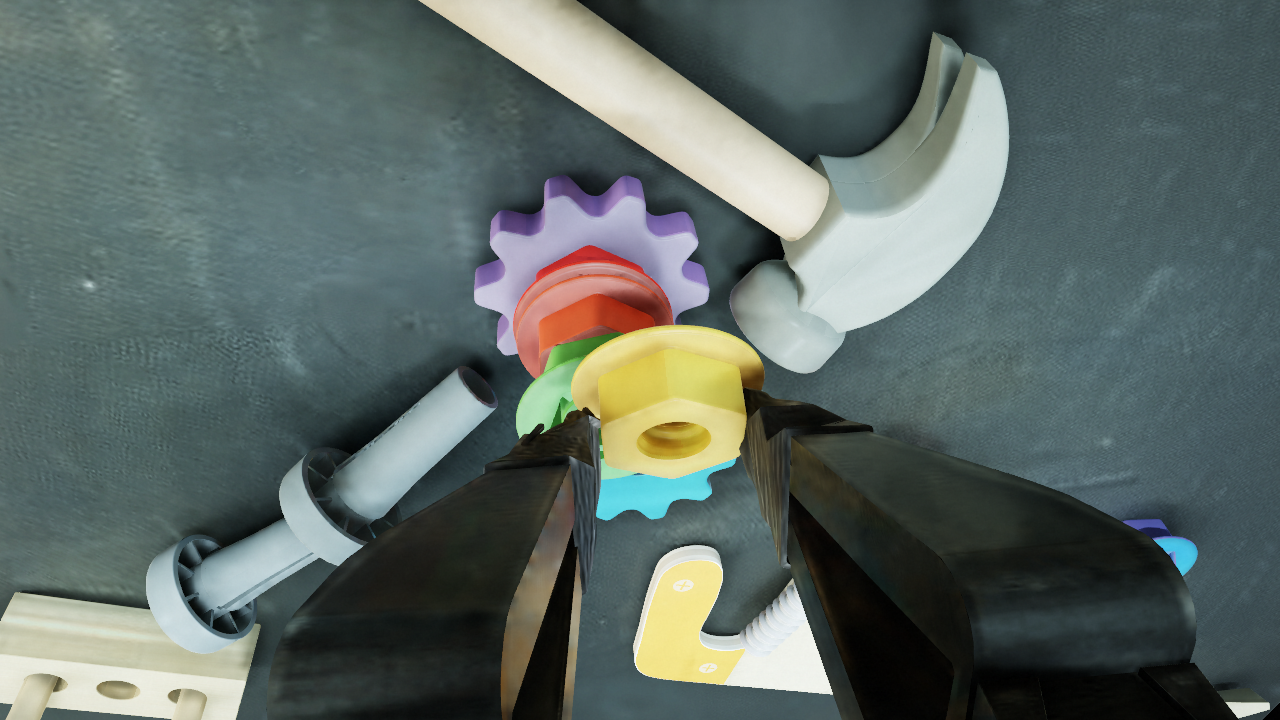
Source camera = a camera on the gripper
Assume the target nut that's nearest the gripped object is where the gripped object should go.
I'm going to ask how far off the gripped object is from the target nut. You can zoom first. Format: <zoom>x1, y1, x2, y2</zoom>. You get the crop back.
<zoom>430, 80, 900, 550</zoom>
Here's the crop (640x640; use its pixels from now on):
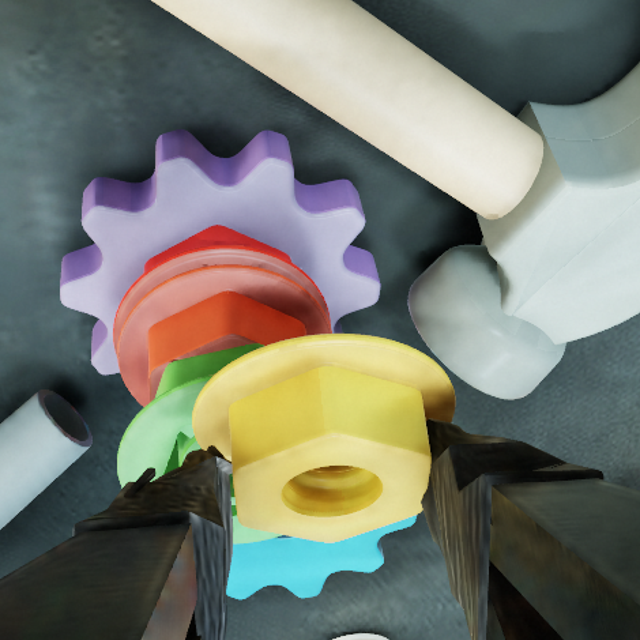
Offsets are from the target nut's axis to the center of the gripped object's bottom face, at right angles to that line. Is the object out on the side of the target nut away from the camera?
No
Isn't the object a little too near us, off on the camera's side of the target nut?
Yes
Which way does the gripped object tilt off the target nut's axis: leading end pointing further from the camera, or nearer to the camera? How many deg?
12.7 degrees nearer
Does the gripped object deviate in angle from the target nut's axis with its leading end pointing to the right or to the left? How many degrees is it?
2.5 degrees right
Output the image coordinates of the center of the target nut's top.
[238, 468]
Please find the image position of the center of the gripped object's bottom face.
[323, 410]
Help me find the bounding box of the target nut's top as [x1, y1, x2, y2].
[117, 378, 357, 547]
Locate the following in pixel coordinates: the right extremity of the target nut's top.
[357, 452]
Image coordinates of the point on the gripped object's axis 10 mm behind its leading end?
[330, 476]
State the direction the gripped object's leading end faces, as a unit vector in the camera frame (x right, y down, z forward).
[-0.07, -0.81, 0.58]
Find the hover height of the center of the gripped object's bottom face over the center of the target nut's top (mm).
7
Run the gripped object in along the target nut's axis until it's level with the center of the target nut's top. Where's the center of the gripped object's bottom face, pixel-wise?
[317, 378]
